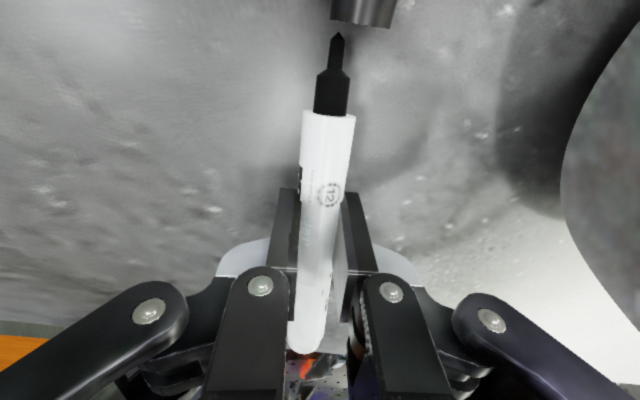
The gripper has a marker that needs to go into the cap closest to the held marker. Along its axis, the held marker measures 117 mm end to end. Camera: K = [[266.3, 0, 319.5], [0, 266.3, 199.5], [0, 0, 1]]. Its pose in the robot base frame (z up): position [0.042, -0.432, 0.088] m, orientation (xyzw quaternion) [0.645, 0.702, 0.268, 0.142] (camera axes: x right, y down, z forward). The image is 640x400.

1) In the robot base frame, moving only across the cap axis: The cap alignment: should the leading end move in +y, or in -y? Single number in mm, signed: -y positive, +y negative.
-4.9
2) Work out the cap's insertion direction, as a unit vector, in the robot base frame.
[-1.00, 0.00, 0.01]
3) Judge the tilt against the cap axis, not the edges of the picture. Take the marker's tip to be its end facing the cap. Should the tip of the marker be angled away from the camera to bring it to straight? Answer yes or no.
no
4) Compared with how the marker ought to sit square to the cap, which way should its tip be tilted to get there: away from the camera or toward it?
Toward it
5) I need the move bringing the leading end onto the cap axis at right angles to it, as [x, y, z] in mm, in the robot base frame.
[0.0, 4.9, 1.1]
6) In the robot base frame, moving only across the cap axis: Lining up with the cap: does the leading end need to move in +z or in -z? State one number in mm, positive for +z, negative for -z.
+1.1
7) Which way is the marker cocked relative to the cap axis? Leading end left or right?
left
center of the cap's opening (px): [359, 24]
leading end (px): [338, 31]
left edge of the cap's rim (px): [339, 21]
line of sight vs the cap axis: 90°
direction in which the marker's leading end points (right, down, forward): [0.10, -0.91, -0.41]
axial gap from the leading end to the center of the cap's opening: 2.2 mm
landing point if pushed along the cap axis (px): [340, 21]
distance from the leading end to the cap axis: 5.1 mm
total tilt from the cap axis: 10°
